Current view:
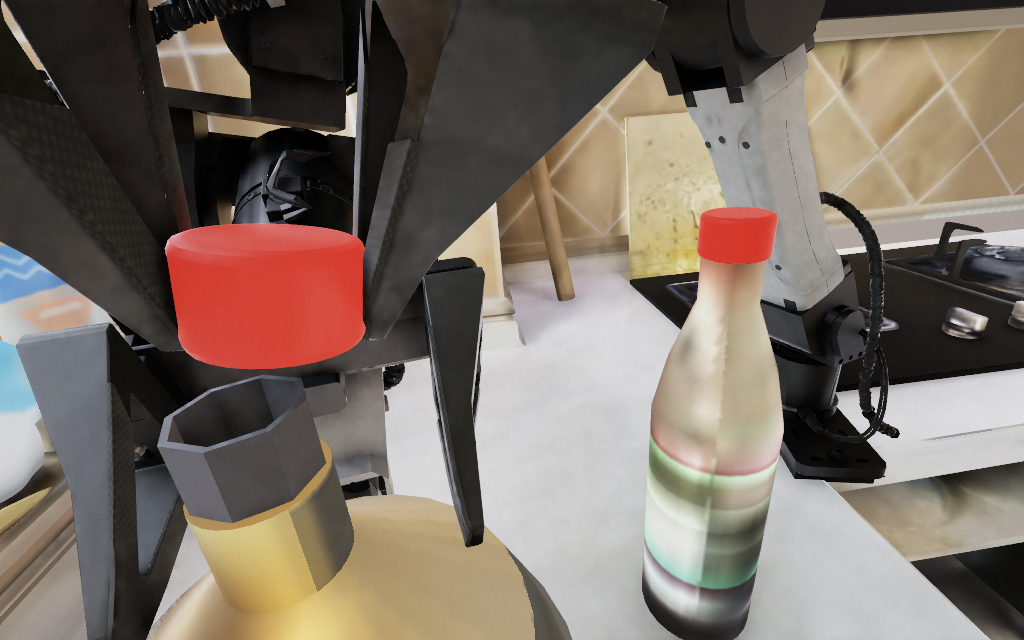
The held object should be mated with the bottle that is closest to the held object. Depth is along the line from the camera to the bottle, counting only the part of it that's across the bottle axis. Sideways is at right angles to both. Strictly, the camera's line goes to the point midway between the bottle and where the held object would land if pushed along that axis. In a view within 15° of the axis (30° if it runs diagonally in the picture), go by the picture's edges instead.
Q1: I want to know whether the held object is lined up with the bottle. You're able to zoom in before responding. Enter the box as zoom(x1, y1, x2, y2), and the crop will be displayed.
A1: zoom(20, 190, 470, 640)
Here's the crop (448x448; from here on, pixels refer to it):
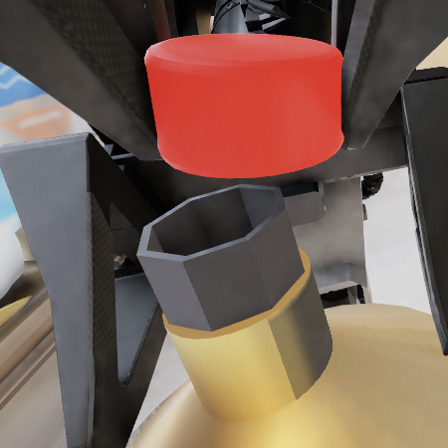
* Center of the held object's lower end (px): [259, 147]
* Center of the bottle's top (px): [216, 217]
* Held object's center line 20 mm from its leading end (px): [251, 45]
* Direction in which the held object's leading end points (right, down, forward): [-0.09, 0.94, 0.32]
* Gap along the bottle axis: 12 mm
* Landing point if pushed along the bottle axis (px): [275, 198]
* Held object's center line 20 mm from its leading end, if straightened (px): [229, 46]

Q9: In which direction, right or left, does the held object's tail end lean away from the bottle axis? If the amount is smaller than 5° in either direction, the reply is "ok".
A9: Right

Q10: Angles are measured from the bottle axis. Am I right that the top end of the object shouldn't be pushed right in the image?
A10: Yes
